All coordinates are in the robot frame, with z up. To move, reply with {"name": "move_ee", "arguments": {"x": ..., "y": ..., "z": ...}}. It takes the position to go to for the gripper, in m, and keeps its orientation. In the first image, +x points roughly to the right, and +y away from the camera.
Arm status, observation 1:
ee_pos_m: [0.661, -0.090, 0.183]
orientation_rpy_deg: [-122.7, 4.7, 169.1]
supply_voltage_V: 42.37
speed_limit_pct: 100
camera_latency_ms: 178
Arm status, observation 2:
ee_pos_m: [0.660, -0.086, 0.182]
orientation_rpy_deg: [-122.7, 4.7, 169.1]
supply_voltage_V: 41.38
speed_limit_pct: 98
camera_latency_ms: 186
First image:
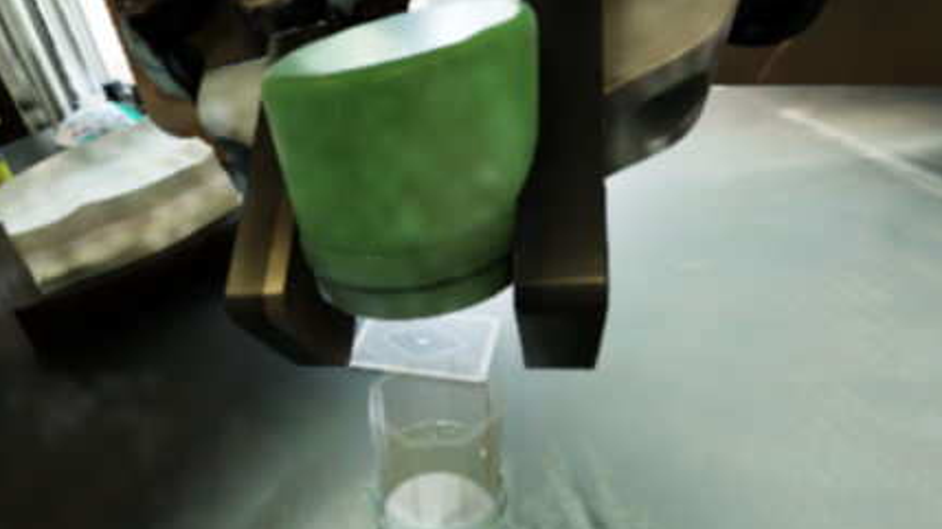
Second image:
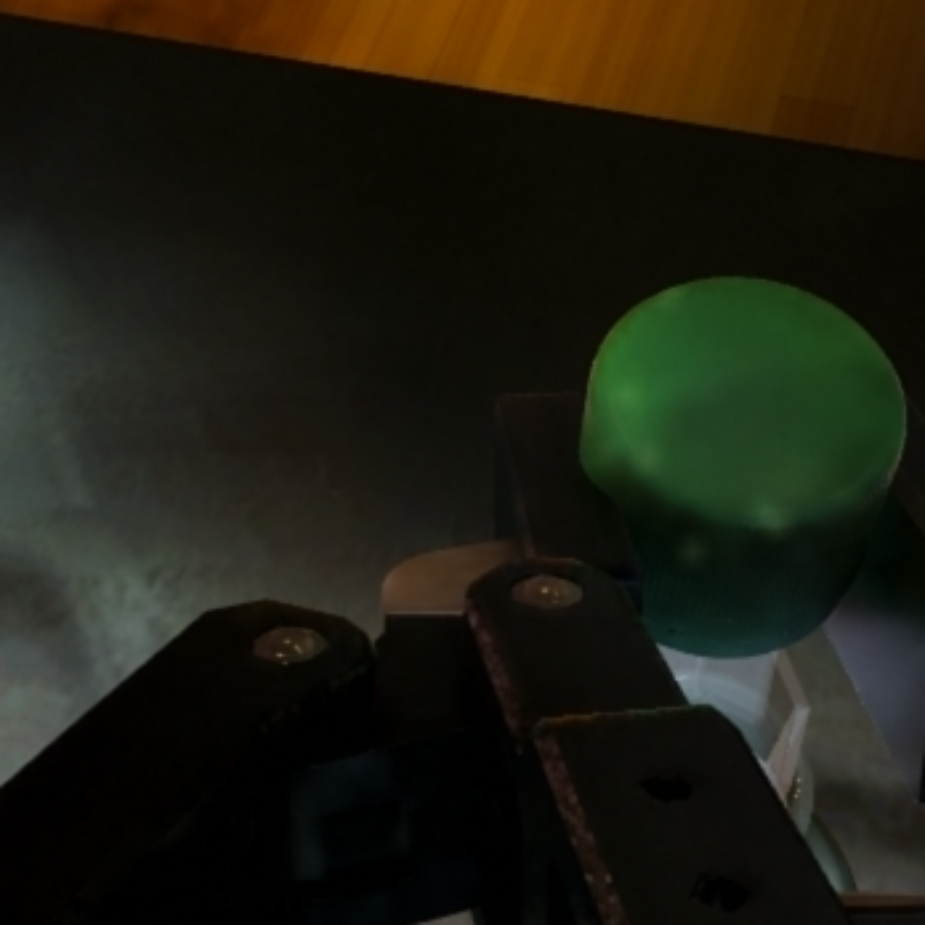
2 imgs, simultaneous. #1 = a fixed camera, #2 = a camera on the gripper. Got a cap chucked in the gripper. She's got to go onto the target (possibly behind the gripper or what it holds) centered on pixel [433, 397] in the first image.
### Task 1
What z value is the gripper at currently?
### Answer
0.182
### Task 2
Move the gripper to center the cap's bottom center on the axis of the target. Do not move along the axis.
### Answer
{"name": "move_ee", "arguments": {"x": 0.660, "y": -0.082, "z": 0.182}}
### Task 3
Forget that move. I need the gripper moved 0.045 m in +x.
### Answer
{"name": "move_ee", "arguments": {"x": 0.705, "y": -0.086, "z": 0.182}}
